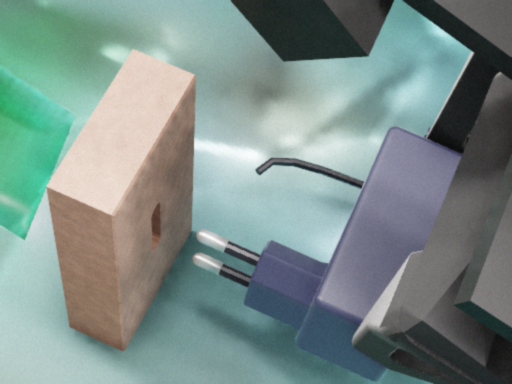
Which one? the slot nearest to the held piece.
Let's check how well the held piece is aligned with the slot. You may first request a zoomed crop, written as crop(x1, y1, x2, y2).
crop(90, 60, 390, 360)
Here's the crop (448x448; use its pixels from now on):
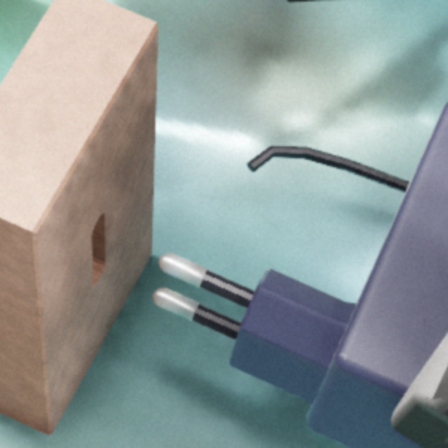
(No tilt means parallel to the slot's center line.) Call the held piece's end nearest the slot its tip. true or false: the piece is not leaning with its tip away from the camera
true
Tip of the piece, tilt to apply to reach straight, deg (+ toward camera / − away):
-5°
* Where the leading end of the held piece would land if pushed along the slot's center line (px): (103, 252)
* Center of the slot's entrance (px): (98, 249)
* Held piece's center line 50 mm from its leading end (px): (396, 383)
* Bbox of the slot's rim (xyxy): [91, 212, 105, 285]
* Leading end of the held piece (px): (156, 276)
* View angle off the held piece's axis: 85 degrees
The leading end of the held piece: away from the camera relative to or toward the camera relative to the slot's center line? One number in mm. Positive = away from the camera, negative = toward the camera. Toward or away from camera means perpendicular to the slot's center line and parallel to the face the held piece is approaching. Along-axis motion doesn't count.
4.6
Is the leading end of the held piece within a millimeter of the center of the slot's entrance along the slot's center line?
No
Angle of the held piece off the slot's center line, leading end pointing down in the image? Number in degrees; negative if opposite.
0
